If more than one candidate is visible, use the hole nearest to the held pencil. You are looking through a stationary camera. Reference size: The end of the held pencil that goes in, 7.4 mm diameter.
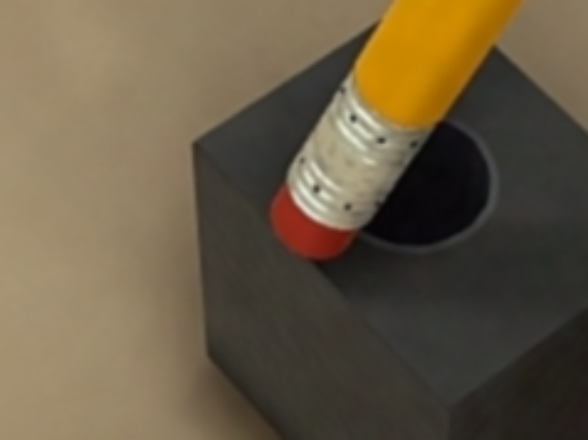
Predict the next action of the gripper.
Tilt the held pencil's back end 23 deg left and 9 deg closer to the camera, pivoting on its bottom. Shift the held pencil 8.1 mm right and 7.2 mm farther from the camera. Then slide it straight in.
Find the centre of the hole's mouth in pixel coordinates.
[411, 178]
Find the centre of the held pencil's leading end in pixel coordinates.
[307, 227]
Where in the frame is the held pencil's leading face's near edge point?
[307, 260]
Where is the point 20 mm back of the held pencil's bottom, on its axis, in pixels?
[419, 59]
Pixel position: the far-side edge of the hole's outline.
[413, 114]
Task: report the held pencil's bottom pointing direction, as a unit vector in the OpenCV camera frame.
[-0.39, 0.58, 0.72]
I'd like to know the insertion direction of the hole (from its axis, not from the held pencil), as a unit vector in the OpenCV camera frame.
[0.01, 0.52, 0.86]
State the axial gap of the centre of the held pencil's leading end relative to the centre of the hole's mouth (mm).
3.1 mm
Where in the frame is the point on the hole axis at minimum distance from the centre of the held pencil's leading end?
[413, 156]
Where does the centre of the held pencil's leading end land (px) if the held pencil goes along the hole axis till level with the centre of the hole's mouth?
[307, 249]
